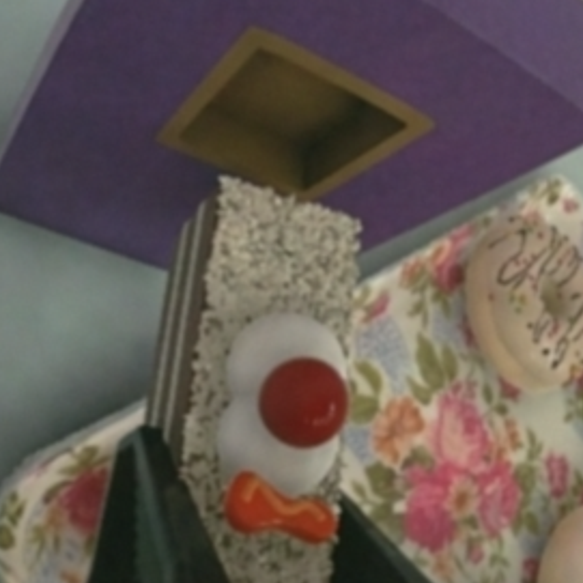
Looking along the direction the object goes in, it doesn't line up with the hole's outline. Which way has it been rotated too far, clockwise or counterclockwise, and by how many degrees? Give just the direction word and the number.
counterclockwise 7
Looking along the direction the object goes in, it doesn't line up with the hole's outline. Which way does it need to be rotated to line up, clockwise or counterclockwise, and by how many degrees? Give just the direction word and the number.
clockwise 7
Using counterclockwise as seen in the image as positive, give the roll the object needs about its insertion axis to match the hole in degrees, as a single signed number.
-7
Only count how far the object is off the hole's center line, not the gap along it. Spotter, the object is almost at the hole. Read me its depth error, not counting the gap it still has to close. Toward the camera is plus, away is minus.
-14 mm
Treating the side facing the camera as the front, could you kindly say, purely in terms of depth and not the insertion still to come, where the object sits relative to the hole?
Behind it
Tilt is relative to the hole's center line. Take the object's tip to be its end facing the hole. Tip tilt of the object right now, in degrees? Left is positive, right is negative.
+2°
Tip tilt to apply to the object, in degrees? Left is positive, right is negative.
-2°
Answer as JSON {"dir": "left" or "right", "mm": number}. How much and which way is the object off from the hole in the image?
{"dir": "left", "mm": 2}
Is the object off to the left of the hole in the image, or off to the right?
It's off to the left.
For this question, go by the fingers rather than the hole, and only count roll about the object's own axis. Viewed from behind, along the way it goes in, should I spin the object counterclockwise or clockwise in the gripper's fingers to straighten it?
clockwise
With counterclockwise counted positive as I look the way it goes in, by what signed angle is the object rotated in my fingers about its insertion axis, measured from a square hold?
7°
